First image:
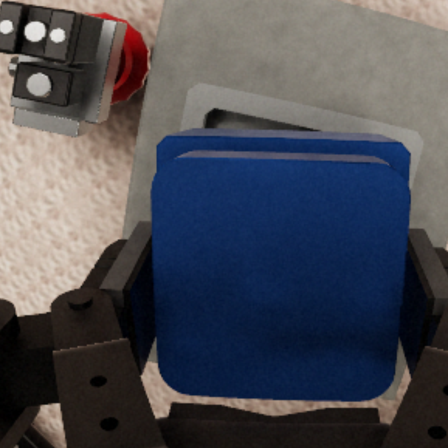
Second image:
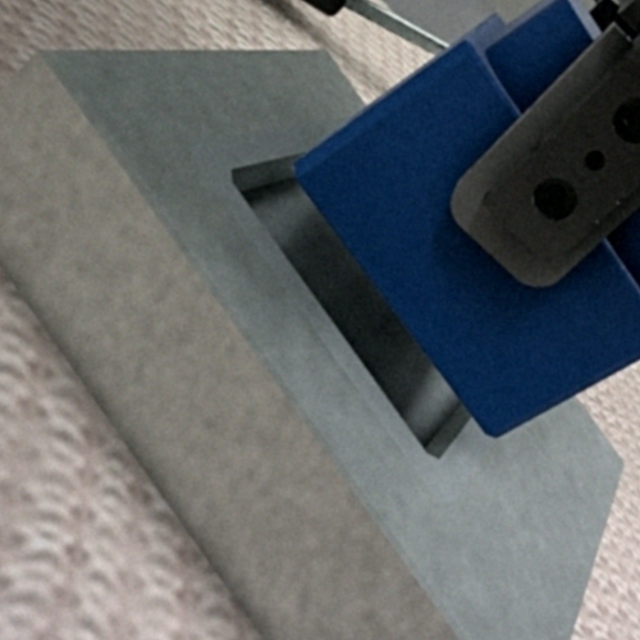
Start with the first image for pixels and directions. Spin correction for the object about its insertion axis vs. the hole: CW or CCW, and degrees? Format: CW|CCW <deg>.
CW 11
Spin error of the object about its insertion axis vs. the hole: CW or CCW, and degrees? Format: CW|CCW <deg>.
CCW 11
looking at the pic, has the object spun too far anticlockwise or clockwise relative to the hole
anticlockwise
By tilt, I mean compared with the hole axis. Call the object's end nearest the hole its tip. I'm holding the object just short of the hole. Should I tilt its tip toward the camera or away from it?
Toward the camera.
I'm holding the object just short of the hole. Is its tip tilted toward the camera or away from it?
Away from the camera.
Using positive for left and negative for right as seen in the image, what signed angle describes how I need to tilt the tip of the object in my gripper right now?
3°
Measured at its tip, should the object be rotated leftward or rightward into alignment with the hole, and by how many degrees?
Leftward, 3°
